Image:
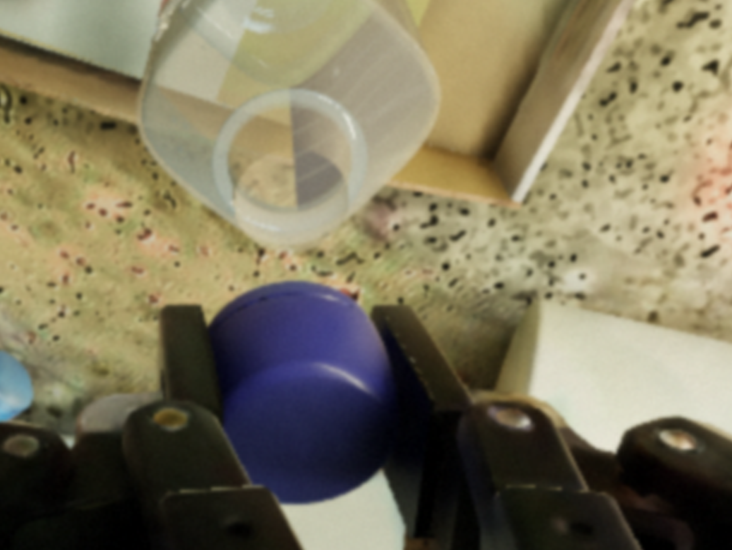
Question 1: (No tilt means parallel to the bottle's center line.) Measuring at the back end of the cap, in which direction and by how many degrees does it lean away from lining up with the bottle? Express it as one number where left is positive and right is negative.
-5°
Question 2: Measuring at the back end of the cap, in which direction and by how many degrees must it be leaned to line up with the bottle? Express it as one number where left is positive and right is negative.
+5°
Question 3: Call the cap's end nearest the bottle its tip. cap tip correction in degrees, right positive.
5
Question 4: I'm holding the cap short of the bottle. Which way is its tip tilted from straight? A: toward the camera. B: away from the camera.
A
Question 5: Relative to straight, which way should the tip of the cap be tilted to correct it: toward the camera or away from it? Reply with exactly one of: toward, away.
away
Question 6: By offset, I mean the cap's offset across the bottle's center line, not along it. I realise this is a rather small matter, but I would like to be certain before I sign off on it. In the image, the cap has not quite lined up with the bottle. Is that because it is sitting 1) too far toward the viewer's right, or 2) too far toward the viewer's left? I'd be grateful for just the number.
2
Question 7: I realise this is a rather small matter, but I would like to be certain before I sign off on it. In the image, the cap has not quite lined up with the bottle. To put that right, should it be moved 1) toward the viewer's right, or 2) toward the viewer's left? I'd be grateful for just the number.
1
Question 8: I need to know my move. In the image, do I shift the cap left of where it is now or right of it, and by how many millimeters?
Right of it, 2.3 mm
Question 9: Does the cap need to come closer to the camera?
Yes.
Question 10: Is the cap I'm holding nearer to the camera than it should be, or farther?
It's farther than it should be.
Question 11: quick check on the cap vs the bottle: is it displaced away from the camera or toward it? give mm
away from the camera, 3.0 mm
